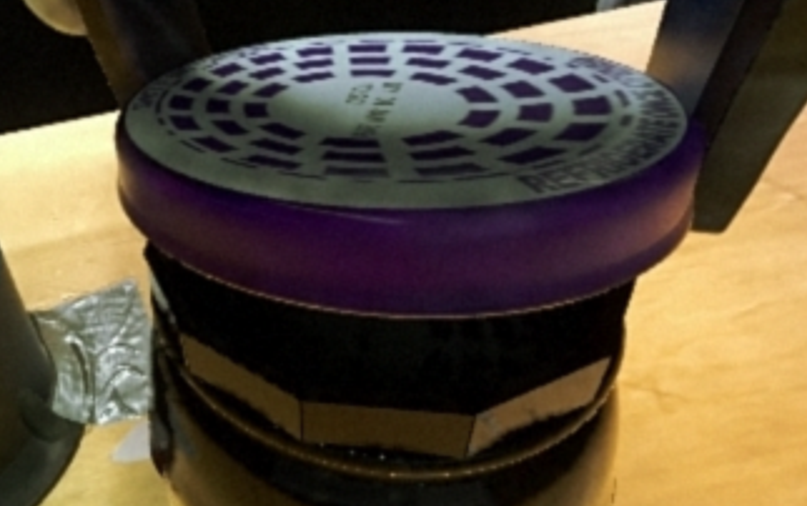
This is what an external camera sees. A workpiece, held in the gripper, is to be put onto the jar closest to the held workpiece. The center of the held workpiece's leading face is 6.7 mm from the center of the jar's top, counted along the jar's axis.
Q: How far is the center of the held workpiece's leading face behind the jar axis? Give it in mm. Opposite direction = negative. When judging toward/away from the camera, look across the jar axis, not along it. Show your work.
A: Bottom at [360, 157], jar at [360, 216]
Gap along the axis ≈ 6.7 mm
Pushed straight on, it lands at [358, 197]
Its miss has a component of 19.0 px away from the viewer
Scale that way ≈ 4.35 px/mm
Offset = 19.0 / 4.35 = 4.4 mm
Answer: 4.4
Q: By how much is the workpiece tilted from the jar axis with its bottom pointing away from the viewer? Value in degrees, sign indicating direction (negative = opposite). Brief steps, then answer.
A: Bottom at [360, 157]
10 mm back along its center line: [363, 87]
If it were straight, that would be at [362, 91]
The difference has a component of 5.1 px away from the viewer
At about 3.53 px/mm, that's 5.1 / 3.53 = 1.4 mm
Its tail end leans asin(1.4 / 10) = 8° that way, so its bottom points toward the viewer
Answer: -8
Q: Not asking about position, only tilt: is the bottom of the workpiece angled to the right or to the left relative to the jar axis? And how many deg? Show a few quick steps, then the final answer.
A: Bottom at [360, 157]
10 mm back along its center line: [363, 87]
If it were straight, that would be at [362, 91]
The difference has a component of 0.8 px to the right
At about 8.34 px/mm, that's 0.8 / 8.34 = 0.1 mm
Its tail end leans asin(0.1 / 10) = 1° that way, so its bottom points to the left
Answer: left, 1°
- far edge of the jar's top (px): [364, 110]
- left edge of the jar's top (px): [153, 205]
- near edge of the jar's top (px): [353, 411]
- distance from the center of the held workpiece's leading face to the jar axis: 4.4 mm
